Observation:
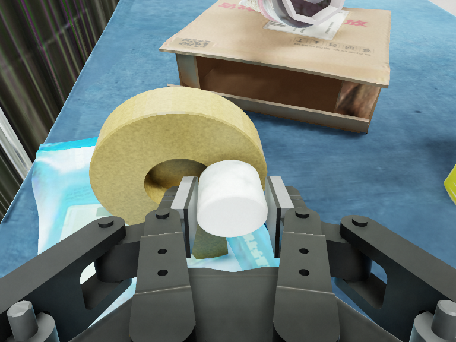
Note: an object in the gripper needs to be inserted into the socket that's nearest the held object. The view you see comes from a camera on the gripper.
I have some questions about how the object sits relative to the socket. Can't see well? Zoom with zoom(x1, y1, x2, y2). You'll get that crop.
zoom(110, 30, 380, 300)
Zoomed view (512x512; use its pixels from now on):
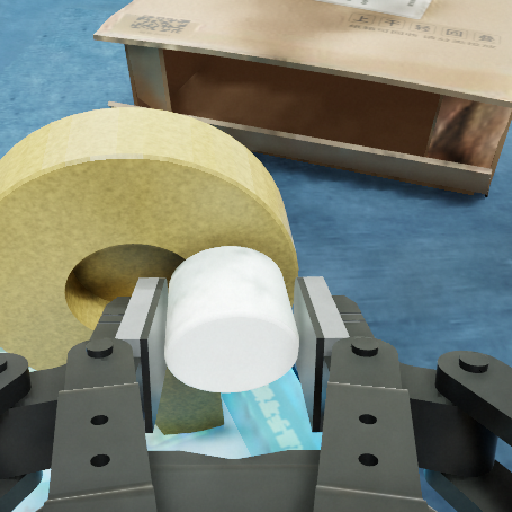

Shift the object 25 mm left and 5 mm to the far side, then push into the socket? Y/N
No. Swing the object's rear end 2 degrees to the near side, pivoting on its leading end. Then make that move, and slide it straight in.
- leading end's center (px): (226, 286)
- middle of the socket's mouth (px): (135, 295)
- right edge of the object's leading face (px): (282, 283)
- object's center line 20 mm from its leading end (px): (231, 345)
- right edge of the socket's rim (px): (204, 292)
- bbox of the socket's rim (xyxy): [64, 243, 203, 340]
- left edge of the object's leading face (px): (168, 288)
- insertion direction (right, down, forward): [-0.09, -0.69, 0.72]
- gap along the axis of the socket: 3 mm
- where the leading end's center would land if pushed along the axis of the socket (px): (224, 277)
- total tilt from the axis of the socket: 2 degrees
